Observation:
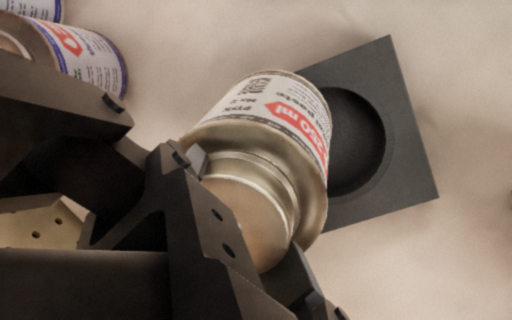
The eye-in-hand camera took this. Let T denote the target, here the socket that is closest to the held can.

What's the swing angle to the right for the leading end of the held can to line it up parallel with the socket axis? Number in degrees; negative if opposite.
-6
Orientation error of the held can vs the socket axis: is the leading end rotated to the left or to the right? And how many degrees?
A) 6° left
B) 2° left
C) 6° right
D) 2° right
C
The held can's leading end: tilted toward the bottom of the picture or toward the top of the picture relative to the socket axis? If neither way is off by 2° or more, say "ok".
up
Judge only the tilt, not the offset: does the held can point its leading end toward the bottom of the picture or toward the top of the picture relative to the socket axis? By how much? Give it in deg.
14° up
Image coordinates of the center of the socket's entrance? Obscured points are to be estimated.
[327, 144]
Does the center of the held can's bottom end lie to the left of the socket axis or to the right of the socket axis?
left
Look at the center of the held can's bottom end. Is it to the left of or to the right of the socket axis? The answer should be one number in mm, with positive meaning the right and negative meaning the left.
-32.9
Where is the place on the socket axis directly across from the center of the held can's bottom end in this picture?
[330, 151]
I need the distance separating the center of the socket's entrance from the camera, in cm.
22.8 cm
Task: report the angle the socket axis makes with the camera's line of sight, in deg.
12
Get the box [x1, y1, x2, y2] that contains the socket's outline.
[271, 87, 385, 197]
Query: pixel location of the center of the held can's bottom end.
[274, 126]
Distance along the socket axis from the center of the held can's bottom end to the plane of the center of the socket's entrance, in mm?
Can't tell exactly when looking along the axis: roughly 7 to 31 mm. A side view would settle it.
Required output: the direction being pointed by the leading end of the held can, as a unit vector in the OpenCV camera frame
[0.21, -0.45, 0.87]
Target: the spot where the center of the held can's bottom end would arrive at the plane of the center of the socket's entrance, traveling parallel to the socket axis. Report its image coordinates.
[276, 121]
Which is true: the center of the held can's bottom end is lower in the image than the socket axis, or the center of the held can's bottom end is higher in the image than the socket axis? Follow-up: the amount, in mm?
13.9 mm higher
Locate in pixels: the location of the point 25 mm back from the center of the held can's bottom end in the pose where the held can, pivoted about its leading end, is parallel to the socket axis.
[271, 132]
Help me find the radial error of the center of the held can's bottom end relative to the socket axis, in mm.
35.7
